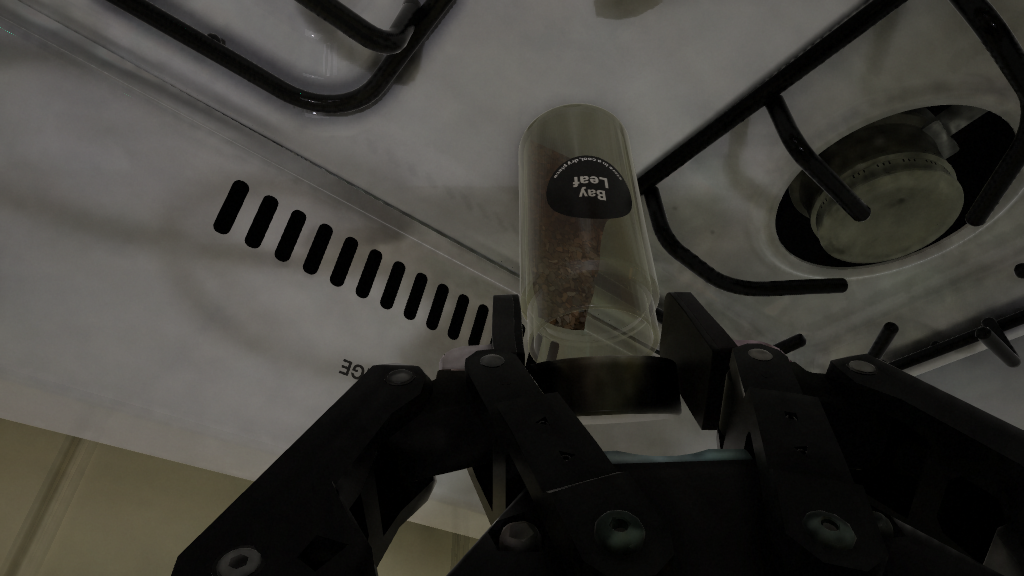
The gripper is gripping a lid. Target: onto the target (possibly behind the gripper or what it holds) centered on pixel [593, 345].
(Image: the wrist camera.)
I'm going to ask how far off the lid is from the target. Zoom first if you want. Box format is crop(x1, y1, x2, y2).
crop(450, 190, 700, 440)
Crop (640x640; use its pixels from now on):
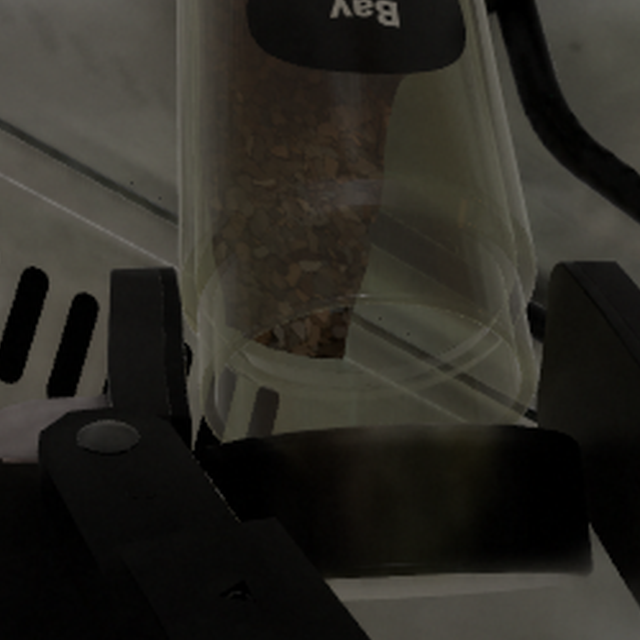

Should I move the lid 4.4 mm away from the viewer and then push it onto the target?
Not yet. Tilt the lid's tail end 23° toward the viewer, pivoting on its leading end. Then make that move, and guide it straight on.

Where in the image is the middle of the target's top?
(367, 398)

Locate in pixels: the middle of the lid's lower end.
(369, 455)

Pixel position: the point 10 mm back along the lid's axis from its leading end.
(376, 550)

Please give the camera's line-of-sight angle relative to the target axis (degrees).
57

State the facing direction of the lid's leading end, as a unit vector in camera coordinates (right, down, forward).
[-0.04, -0.96, 0.27]

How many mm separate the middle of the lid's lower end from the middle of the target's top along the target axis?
10.1 mm

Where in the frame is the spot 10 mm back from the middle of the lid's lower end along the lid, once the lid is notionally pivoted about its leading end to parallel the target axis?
(377, 539)

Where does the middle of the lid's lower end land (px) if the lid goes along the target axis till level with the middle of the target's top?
(361, 377)
